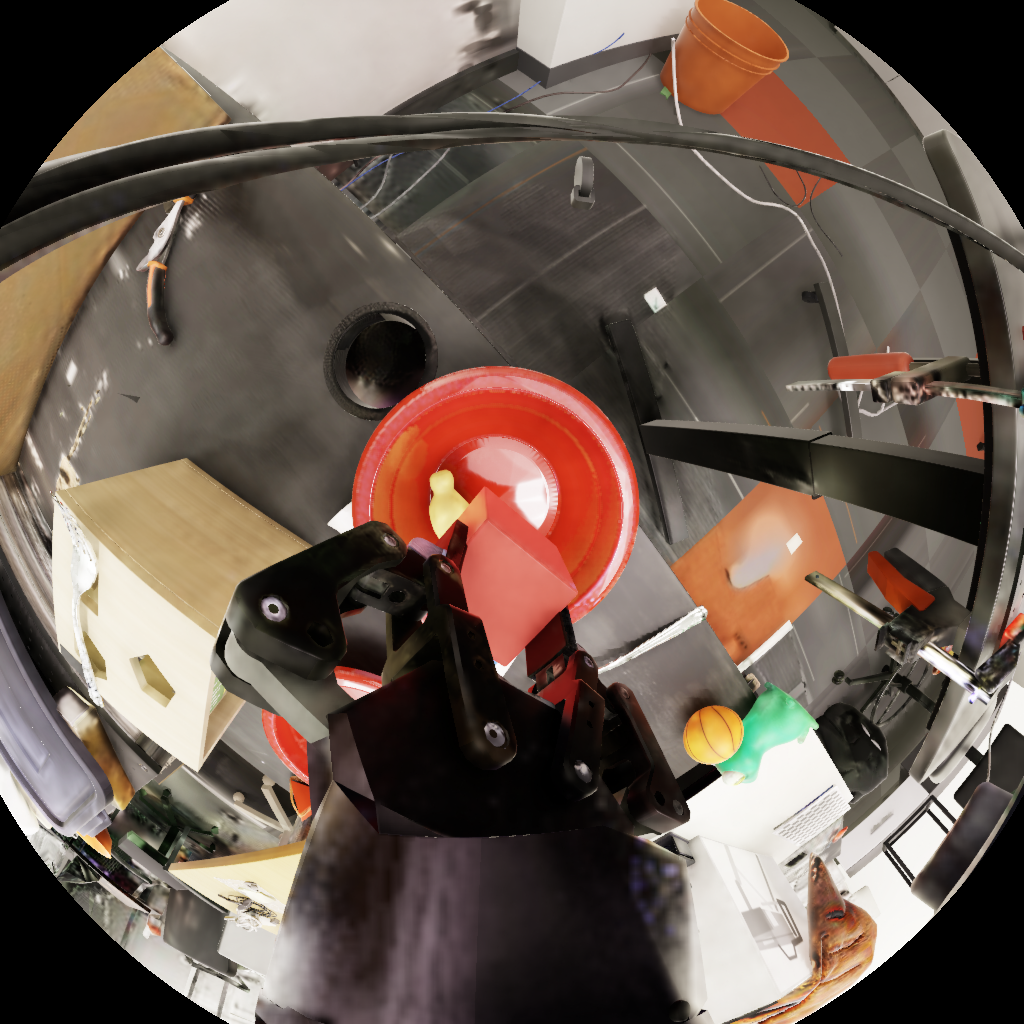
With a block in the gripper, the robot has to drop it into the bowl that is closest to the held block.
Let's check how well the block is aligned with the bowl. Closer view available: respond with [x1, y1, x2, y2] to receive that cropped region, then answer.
[330, 290, 750, 710]
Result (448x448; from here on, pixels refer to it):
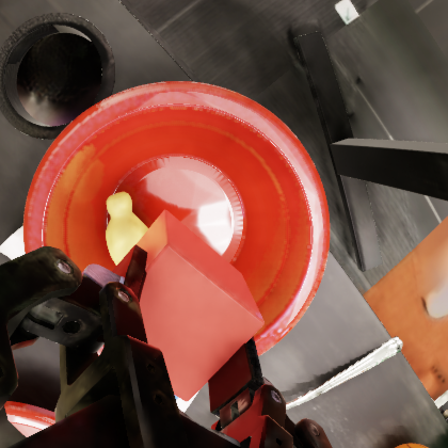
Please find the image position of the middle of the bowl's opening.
(177, 247)
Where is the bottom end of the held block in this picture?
(172, 279)
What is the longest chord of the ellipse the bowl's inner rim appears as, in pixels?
263 px
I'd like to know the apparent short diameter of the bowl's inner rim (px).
254 px
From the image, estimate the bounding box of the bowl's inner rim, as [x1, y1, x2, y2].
[45, 109, 307, 364]
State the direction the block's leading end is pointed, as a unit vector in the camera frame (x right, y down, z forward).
[-0.07, -0.32, 0.95]
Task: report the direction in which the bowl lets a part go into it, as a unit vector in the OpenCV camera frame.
[-0.07, -0.24, 0.97]
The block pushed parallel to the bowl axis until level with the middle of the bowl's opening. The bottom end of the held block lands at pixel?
(171, 256)
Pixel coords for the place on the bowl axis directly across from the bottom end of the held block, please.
(179, 268)
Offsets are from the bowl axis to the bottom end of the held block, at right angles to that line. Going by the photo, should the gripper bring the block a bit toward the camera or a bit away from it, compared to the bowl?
A bit toward the camera, 5 mm.
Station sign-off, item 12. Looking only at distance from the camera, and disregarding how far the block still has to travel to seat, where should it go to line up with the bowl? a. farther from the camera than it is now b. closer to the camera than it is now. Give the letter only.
b
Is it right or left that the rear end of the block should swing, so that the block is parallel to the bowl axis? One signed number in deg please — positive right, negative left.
0
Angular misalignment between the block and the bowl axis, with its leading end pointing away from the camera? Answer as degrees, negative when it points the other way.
-4
